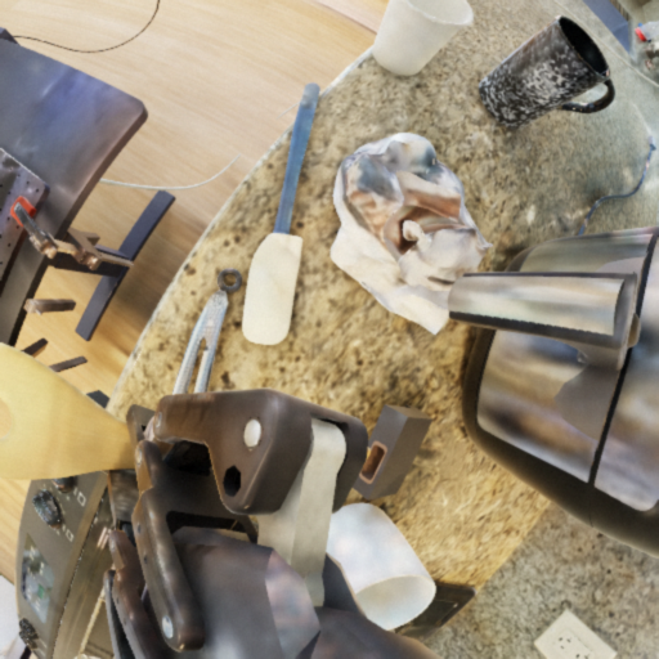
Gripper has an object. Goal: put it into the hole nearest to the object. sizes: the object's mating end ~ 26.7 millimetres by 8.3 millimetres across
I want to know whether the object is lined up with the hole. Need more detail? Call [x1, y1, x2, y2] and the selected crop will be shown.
[300, 390, 430, 520]
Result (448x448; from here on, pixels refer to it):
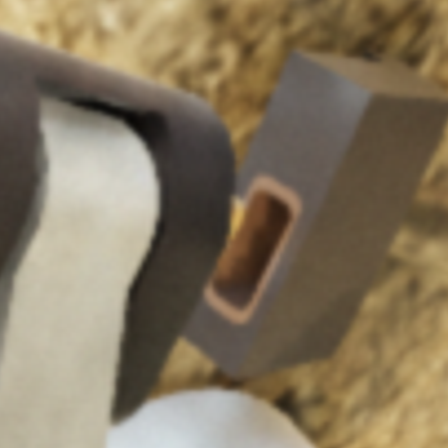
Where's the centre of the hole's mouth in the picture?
(250, 250)
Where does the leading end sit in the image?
(218, 240)
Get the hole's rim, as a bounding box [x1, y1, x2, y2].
[207, 183, 295, 315]
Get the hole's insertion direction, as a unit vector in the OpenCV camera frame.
[0.69, 0.26, 0.68]
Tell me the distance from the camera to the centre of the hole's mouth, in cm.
29.4 cm
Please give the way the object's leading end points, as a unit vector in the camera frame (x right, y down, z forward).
[0.61, 0.30, 0.73]
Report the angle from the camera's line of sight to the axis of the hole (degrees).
36.1°
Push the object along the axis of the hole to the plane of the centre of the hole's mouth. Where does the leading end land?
(241, 238)
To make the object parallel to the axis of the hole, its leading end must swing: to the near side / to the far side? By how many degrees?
near side, 6.1°
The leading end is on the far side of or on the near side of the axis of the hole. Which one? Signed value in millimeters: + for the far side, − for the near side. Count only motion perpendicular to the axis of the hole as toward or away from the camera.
+2.6
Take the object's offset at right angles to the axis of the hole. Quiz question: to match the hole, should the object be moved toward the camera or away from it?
Toward it
